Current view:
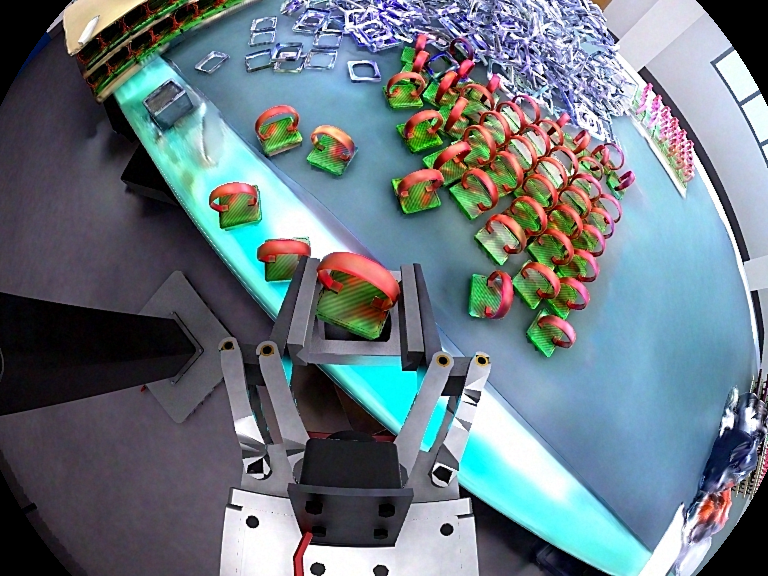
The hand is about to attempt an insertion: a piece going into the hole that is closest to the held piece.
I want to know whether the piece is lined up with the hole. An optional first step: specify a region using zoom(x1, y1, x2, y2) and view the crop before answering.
zoom(290, 230, 420, 360)
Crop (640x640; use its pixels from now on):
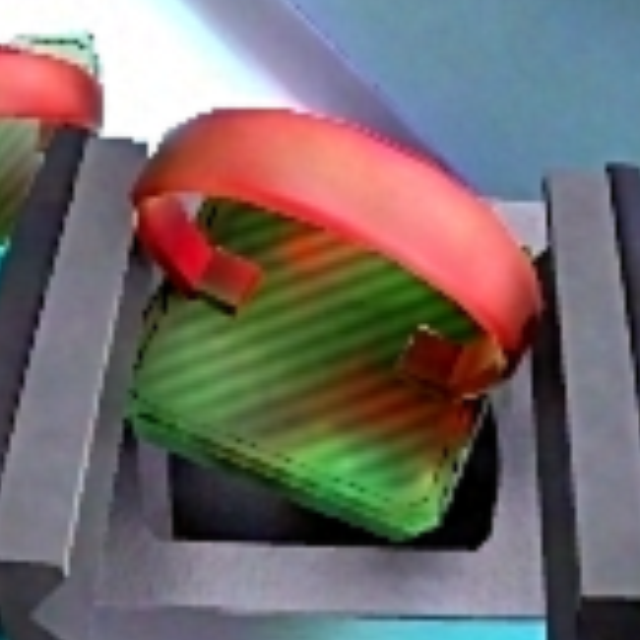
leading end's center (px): [325, 354]
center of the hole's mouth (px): [323, 391]
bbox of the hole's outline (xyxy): [122, 243, 512, 551]
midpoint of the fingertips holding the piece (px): [345, 194]
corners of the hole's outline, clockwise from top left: [152, 243], [512, 253], [511, 551], [122, 537]
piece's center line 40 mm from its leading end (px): [333, 209]
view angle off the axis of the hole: 21°
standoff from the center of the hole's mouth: 5.6 mm
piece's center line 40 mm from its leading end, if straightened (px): [307, 216]
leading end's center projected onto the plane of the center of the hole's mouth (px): [327, 369]
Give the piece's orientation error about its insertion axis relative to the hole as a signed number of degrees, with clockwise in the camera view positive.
20°
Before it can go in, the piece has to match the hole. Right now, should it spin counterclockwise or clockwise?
counterclockwise
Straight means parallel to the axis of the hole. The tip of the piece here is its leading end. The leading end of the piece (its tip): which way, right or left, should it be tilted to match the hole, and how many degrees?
Right, 4°
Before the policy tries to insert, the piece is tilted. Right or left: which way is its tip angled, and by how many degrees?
Left, 4 degrees
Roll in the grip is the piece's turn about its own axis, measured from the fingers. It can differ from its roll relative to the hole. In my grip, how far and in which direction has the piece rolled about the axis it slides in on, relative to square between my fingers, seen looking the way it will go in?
19° clockwise
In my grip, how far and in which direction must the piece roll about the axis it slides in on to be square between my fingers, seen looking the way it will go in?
19° counterclockwise
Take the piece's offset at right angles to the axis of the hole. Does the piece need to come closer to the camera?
Yes.
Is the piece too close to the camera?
No.
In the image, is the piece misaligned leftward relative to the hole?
No
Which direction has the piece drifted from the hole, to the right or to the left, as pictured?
It has drifted to the right.
